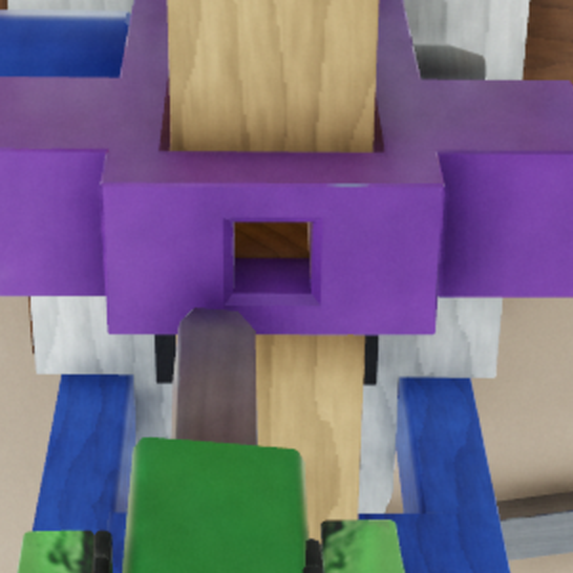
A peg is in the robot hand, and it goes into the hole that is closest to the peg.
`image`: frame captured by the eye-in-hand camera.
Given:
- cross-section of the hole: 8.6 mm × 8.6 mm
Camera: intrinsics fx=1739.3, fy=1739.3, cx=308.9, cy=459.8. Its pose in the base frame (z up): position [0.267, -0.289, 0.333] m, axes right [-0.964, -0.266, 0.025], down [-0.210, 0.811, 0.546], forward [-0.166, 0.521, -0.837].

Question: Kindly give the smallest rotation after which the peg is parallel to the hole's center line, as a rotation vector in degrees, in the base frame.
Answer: [6, 2, 0]

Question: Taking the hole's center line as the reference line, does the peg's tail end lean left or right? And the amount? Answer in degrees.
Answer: Right, 1°

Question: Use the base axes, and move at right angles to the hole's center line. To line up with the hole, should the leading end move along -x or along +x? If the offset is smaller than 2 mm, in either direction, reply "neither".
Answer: -x

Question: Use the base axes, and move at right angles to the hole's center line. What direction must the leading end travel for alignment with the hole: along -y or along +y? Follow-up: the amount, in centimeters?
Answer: -y, 0.84 cm

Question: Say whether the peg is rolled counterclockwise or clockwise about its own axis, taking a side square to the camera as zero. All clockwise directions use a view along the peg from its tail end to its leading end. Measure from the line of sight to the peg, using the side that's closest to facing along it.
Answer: Clockwise

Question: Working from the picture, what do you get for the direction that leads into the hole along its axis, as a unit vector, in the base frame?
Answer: [0.00, 0.00, -1.00]

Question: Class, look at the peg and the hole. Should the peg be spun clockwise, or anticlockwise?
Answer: anticlockwise

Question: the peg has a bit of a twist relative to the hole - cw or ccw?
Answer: cw

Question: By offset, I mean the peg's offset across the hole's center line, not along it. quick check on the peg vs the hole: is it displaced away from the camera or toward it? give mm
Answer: away from the camera, 7.1 mm

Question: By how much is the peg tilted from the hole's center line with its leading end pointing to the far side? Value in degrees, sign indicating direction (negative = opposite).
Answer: -7

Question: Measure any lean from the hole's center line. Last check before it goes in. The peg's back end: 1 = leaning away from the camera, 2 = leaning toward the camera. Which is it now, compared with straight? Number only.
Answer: 1

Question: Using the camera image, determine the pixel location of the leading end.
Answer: [213, 327]

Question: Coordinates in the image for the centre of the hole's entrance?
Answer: [272, 262]

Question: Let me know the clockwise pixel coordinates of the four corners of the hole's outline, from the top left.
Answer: [228, 222], [316, 222], [315, 300], [229, 300]

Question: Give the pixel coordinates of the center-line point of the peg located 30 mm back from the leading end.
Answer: [212, 511]

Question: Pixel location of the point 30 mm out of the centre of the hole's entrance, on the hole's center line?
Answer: [274, 408]

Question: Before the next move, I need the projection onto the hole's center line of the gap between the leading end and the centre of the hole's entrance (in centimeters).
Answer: 0.17 cm

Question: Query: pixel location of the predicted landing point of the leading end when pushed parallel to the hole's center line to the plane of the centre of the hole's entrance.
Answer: [214, 319]
